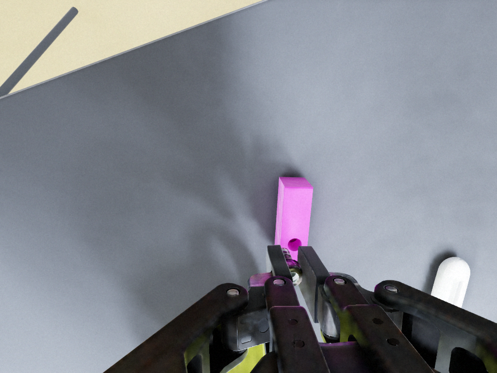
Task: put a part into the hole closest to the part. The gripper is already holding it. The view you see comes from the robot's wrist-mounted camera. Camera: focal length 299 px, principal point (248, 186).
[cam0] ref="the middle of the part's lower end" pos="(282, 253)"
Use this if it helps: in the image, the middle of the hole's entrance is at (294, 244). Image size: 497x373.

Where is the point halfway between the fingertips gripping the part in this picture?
(287, 262)
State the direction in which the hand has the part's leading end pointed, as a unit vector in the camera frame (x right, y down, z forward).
[-0.09, -0.30, 0.95]
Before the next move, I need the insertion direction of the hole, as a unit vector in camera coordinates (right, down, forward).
[-0.04, -0.28, 0.96]
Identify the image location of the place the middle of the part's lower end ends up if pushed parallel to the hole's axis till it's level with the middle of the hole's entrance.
(281, 249)
